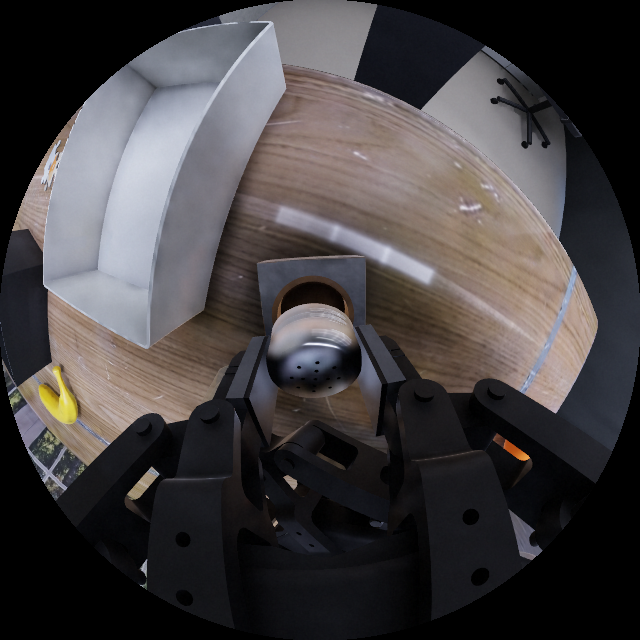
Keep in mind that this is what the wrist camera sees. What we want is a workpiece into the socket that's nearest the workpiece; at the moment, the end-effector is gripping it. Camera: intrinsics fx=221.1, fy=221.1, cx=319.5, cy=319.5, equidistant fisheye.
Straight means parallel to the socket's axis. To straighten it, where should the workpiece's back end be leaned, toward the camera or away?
It should be leaned toward the camera.
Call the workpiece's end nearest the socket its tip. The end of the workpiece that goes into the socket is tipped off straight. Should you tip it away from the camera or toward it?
away
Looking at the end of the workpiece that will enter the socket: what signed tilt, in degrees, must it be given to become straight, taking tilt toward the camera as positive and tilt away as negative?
-19°
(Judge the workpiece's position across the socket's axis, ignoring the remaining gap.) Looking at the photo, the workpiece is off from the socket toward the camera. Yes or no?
No
